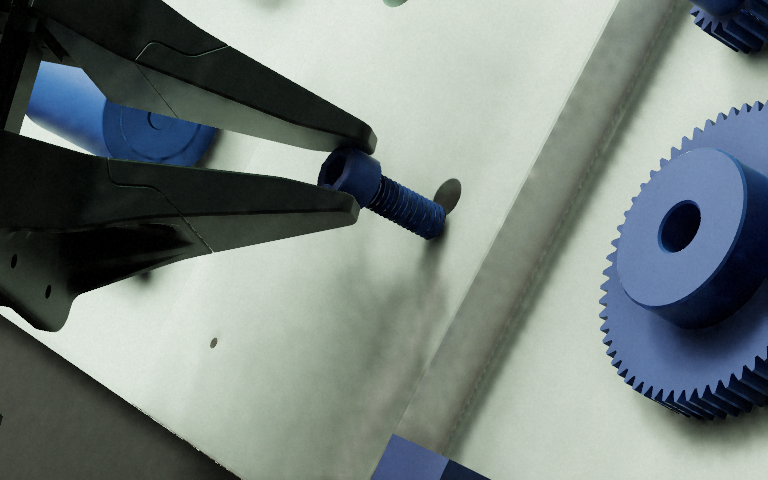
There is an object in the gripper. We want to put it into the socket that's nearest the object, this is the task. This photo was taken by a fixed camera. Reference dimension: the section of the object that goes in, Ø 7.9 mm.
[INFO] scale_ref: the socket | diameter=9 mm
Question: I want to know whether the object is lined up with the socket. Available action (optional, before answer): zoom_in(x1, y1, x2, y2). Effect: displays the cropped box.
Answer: zoom_in(290, 140, 460, 310)
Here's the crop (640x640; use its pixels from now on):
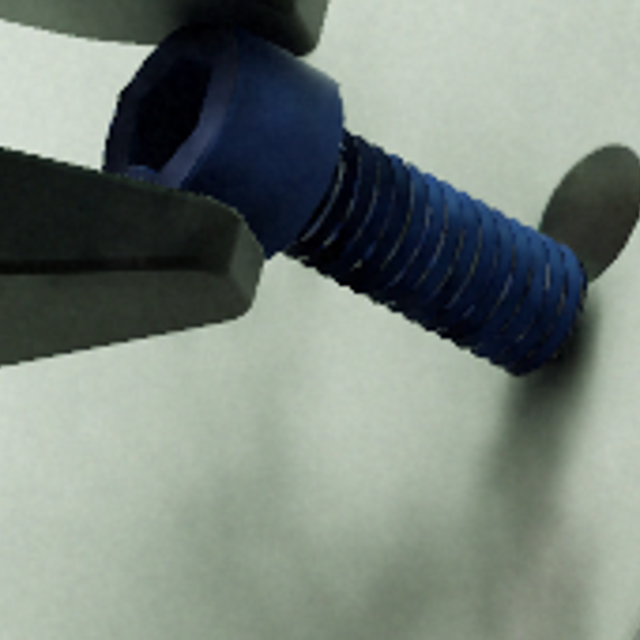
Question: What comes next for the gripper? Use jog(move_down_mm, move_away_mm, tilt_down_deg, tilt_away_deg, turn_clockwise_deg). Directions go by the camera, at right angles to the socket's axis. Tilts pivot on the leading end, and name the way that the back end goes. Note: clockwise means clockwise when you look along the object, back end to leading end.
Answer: jog(-6.0, 2.4, -1, -2, 0)
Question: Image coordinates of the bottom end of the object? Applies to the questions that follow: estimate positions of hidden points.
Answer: (546, 314)
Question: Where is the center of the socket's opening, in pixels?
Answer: (588, 217)
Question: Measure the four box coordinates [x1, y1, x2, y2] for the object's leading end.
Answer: [500, 250, 592, 378]
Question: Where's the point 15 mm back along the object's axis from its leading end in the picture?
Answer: (344, 207)
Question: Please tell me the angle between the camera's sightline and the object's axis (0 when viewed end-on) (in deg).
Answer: 59
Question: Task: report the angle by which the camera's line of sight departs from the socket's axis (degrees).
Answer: 56
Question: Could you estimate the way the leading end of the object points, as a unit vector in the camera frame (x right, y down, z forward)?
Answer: [0.76, 0.40, 0.51]
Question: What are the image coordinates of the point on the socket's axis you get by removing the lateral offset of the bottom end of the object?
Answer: (576, 210)
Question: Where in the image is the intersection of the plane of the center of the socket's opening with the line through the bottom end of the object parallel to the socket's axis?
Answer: (558, 320)
